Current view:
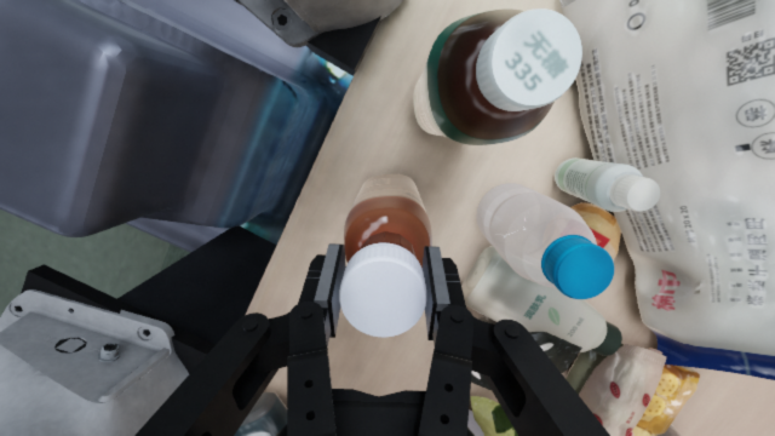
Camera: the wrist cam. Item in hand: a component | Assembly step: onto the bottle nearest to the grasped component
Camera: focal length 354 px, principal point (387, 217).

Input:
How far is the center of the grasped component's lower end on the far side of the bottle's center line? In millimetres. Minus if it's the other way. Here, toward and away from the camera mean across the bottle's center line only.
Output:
-1.3

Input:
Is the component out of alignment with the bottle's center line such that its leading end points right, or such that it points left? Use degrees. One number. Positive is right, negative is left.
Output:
-1

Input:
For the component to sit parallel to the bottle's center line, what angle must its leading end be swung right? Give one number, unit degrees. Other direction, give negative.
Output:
1
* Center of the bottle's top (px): (386, 270)
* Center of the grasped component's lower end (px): (383, 278)
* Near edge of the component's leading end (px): (386, 241)
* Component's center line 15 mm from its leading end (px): (383, 293)
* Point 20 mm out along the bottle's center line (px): (385, 287)
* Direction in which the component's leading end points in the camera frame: [0.01, -0.28, 0.96]
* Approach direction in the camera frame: [0.02, -0.25, 0.97]
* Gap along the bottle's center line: 13.0 mm
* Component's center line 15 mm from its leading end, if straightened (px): (382, 292)
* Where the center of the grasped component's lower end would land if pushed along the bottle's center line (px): (384, 268)
